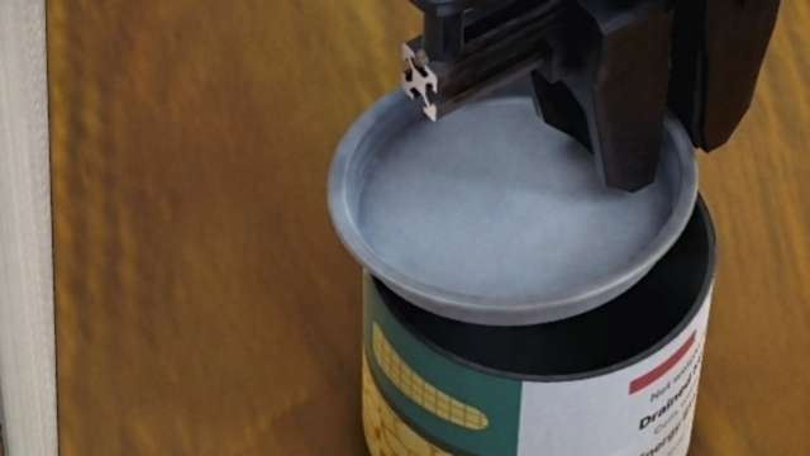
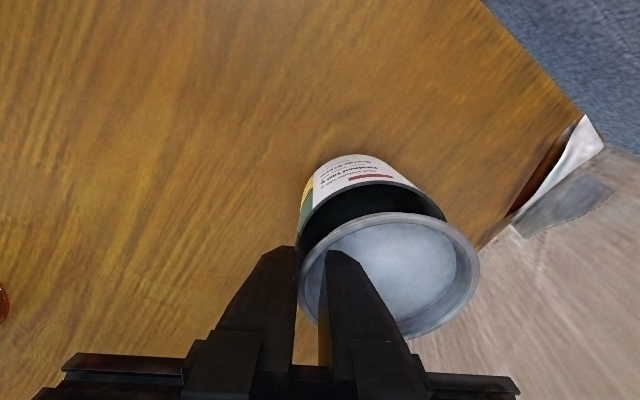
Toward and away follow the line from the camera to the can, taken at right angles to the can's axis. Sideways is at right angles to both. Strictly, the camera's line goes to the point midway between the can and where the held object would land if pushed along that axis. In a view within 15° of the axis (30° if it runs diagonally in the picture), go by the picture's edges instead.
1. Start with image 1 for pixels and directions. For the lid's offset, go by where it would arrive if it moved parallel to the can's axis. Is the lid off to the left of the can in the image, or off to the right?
It's off to the left.
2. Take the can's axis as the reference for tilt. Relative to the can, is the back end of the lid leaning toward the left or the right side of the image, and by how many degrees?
Toward the left side, 5.4 degrees
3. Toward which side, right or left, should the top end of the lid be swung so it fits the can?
right
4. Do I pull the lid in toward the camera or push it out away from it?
Pull it in toward the camera, 2 mm.
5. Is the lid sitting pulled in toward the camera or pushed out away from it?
Pushed out away from the camera, 2 mm.
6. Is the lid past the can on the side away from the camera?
Yes
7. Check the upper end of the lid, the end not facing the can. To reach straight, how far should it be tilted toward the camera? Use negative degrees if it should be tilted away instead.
5.3°
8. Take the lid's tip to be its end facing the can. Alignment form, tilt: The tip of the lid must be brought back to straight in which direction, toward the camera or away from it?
The tip must be brought back 5.3° away from the camera.
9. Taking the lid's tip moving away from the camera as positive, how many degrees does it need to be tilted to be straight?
5.3°
